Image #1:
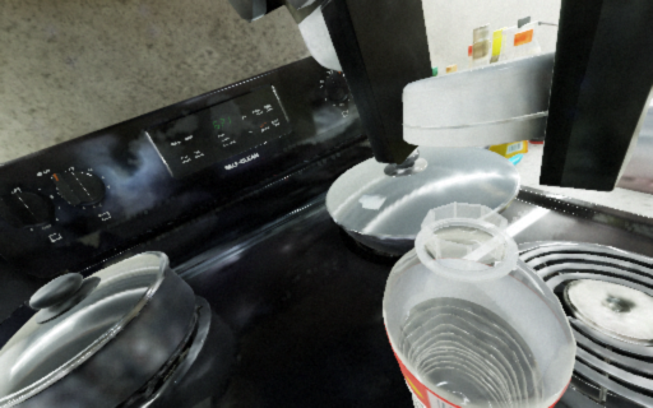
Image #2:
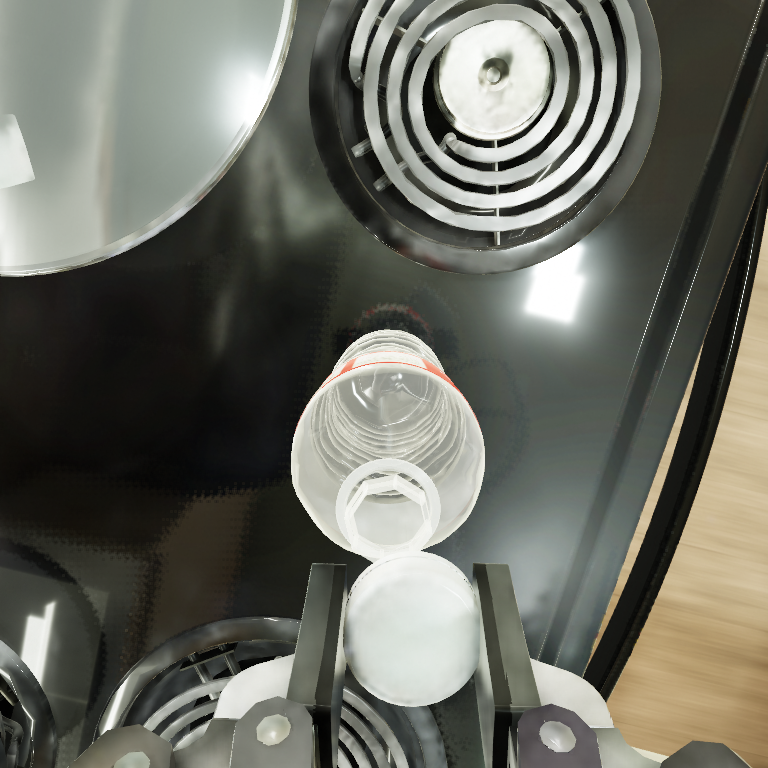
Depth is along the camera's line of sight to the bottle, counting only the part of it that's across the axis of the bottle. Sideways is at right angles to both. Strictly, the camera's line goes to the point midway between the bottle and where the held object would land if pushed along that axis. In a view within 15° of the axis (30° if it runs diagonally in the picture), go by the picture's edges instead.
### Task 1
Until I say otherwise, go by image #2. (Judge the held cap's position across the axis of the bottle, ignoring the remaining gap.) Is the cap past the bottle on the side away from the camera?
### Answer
Yes
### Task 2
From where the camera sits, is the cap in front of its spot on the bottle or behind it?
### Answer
behind
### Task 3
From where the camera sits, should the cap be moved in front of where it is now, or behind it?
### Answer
in front
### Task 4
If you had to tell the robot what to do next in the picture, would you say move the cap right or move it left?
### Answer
I'd say move it left.
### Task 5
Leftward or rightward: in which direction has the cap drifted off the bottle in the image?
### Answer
Rightward
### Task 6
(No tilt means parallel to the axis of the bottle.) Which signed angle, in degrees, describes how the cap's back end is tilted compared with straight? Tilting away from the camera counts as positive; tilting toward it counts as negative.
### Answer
-8°
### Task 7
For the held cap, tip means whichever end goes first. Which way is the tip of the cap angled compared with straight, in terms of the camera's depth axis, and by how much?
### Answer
Away from the camera, 8°
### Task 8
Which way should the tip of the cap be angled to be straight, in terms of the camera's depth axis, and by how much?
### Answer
Toward the camera, 8°
